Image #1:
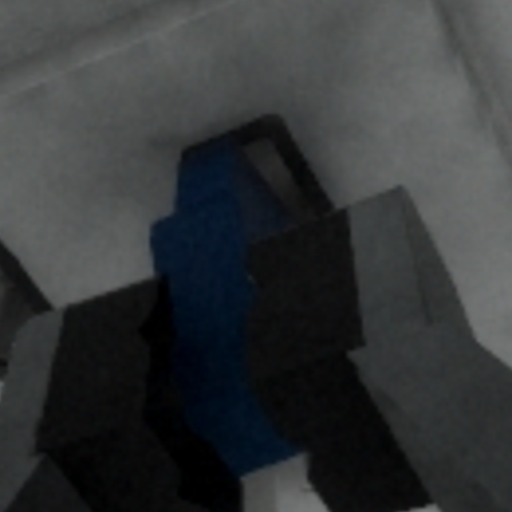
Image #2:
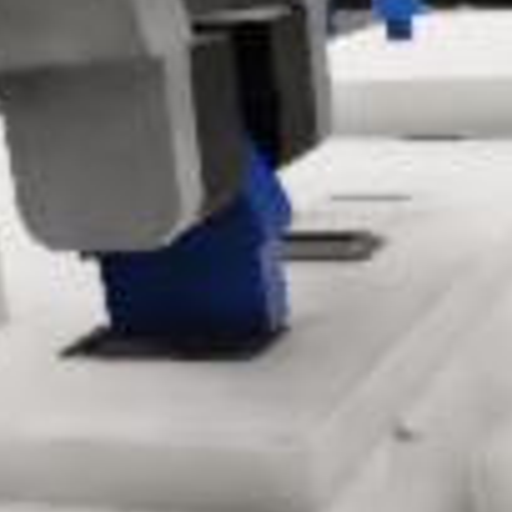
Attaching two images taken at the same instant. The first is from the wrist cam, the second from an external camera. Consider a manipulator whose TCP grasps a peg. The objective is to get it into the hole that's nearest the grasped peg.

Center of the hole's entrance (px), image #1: (276, 213)
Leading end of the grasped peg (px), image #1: (249, 206)
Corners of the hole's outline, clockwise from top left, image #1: (205, 159), (269, 135), (344, 264), (283, 285)
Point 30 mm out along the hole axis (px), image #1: (279, 470)
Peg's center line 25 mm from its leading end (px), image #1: (251, 414)
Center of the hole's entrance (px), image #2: (171, 340)
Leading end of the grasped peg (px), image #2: (200, 327)
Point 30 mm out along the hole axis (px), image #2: (135, 63)
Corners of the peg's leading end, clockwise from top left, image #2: (111, 342), (136, 321), (290, 313), (270, 334)
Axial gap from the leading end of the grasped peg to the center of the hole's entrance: 0.8 mm
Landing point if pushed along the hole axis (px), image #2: (201, 335)
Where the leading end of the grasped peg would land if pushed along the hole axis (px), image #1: (250, 201)
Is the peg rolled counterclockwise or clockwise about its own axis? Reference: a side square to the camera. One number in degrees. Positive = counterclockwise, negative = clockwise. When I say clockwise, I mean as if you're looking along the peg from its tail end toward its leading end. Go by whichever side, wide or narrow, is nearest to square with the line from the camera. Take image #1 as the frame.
+30
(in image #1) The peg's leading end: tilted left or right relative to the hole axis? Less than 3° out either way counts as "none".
none
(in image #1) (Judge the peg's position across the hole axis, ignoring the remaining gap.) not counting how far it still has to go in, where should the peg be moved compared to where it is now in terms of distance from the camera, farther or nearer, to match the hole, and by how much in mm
farther, 1.6 mm
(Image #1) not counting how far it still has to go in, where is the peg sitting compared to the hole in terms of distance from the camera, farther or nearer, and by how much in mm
nearer, 1.6 mm
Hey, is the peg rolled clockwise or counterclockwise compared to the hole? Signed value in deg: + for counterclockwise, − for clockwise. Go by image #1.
+4
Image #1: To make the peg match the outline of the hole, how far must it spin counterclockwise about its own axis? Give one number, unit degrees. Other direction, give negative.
-4
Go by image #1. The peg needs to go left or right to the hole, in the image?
Right
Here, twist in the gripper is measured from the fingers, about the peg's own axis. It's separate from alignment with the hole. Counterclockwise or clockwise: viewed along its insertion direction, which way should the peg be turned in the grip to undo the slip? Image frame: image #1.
It should be turned clockwise in the grip.
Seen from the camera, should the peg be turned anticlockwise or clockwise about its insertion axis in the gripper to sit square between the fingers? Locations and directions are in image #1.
Clockwise
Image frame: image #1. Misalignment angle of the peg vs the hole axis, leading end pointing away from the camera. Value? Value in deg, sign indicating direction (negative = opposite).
-1
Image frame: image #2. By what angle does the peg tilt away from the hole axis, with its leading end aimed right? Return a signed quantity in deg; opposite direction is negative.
+2
